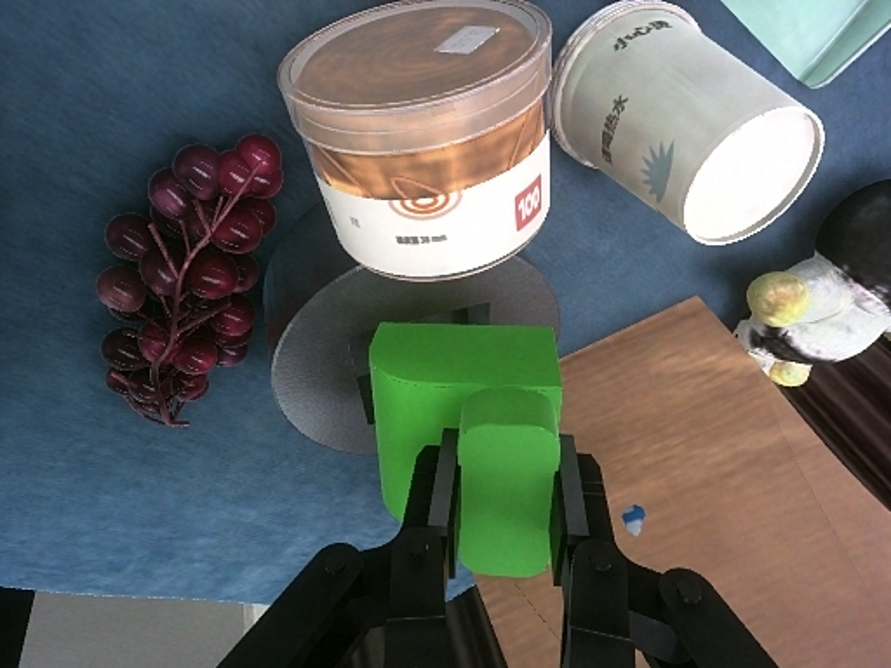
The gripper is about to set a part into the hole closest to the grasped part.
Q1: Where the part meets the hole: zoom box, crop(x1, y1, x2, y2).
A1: crop(220, 150, 640, 570)
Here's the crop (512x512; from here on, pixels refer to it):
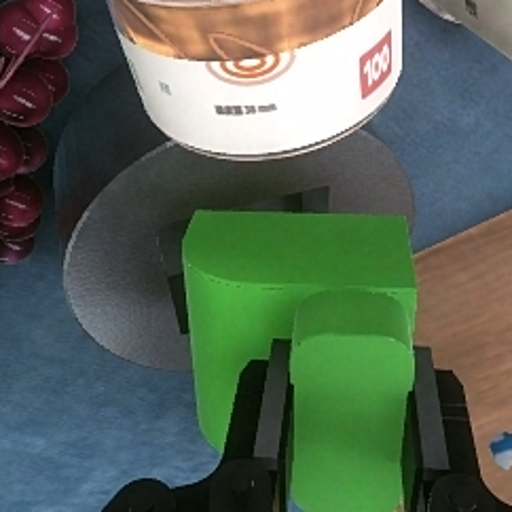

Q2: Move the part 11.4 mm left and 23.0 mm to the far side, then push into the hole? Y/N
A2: No. Swing the part's tail end 17 degrees right and 23 degrees to the far side, pivoting on its leading end. Turn it 3 degrees counterclockwise, as seen from its tail end. Then make that move, and slide it straight in.

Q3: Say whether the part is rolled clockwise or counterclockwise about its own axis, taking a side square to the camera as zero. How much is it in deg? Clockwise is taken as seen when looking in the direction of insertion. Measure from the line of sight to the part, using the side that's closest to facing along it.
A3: 6 degrees counterclockwise
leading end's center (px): (299, 300)
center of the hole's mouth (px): (250, 265)
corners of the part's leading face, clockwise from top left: (195, 209), (405, 215), (392, 381), (209, 372)
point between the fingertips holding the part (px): (348, 387)
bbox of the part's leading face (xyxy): [195, 209, 405, 381]
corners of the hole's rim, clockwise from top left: (153, 226), (329, 185), (327, 296), (181, 335)
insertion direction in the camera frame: [-0.28, -0.67, 0.68]
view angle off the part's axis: 34 degrees
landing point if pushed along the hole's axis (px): (264, 214)
